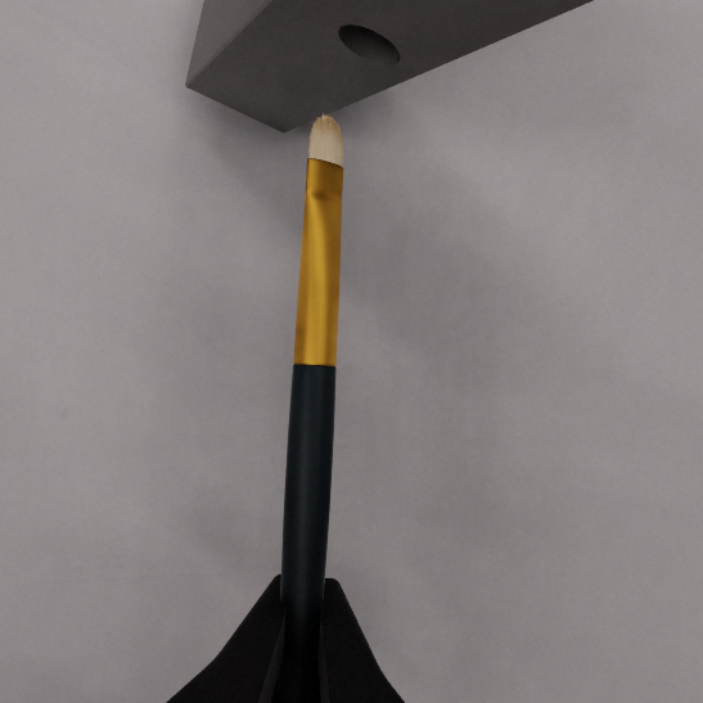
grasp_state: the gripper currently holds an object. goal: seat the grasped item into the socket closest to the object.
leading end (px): (328, 114)
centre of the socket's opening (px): (369, 46)
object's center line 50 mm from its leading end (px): (312, 408)
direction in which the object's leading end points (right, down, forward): [0.05, -1.00, -0.05]
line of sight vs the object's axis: 65°

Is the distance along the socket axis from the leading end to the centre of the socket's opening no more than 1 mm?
no
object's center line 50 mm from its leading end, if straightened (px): (255, 396)
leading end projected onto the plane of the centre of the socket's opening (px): (346, 45)

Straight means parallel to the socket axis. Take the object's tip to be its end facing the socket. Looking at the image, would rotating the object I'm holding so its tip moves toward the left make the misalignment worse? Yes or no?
Yes

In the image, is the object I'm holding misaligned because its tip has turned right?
No

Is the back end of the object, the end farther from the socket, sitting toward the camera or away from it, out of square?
Toward the camera

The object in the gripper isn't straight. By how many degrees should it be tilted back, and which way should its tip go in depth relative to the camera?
5°, tip toward the camera

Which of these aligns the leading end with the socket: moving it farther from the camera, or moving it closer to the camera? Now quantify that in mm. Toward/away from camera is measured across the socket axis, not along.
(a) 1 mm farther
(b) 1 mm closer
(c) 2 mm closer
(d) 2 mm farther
c

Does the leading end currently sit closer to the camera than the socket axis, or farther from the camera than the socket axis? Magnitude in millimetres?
farther, 2 mm
